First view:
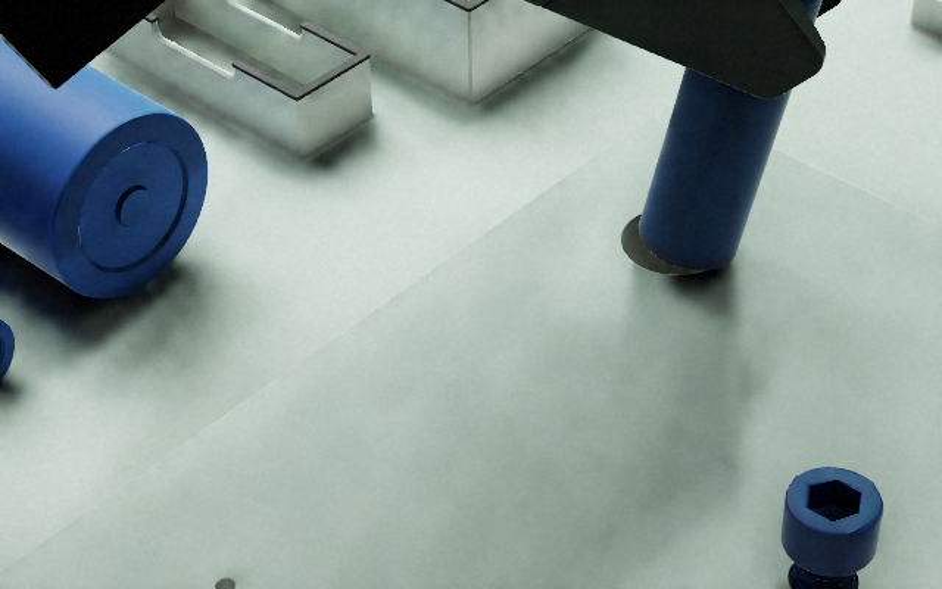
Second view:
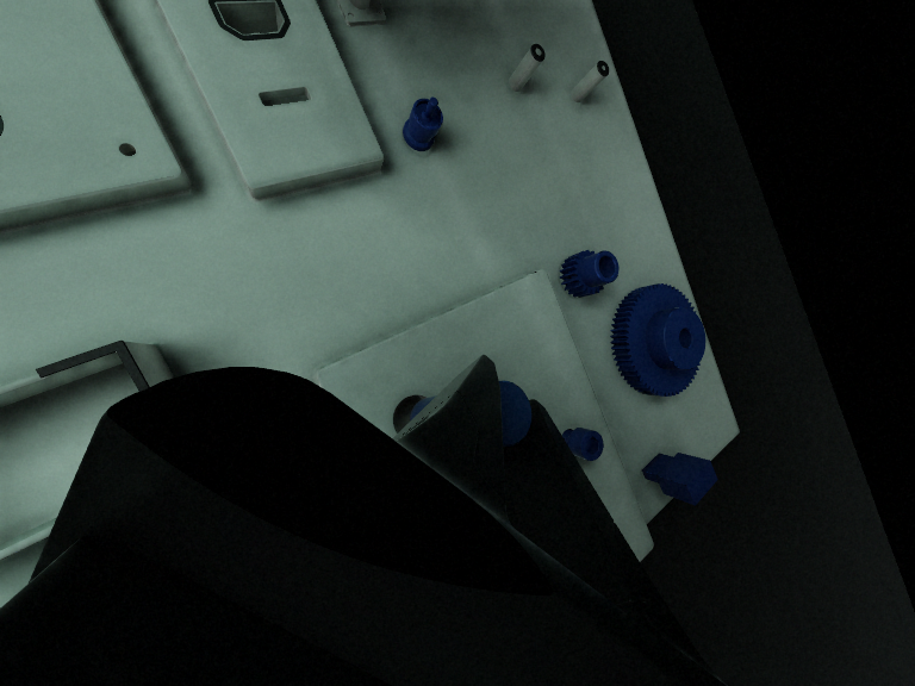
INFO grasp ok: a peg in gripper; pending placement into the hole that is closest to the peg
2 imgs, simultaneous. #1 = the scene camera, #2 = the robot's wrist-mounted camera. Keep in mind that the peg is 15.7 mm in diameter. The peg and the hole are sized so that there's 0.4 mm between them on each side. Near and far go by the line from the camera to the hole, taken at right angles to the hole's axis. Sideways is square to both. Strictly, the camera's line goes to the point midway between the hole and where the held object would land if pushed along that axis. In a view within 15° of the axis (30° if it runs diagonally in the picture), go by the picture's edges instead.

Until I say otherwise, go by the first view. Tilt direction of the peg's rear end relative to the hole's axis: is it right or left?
Right
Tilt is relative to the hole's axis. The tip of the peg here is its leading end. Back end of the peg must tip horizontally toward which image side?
Left
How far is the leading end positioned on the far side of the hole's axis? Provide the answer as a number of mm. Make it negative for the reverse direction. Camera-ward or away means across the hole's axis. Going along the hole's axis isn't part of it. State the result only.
-3.9
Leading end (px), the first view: (686, 239)
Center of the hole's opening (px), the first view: (674, 240)
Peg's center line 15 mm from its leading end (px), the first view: (711, 163)
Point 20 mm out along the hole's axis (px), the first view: (681, 136)
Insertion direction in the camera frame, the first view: [0.01, 0.77, 0.64]
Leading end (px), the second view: (429, 419)
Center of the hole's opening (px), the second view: (415, 418)
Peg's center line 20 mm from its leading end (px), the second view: (454, 417)
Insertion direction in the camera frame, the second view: [-0.39, 0.05, 0.92]
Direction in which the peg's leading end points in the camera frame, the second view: [-0.45, 0.23, 0.86]
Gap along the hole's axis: 3.3 mm
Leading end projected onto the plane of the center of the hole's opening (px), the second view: (426, 418)
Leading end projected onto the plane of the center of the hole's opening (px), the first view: (685, 256)
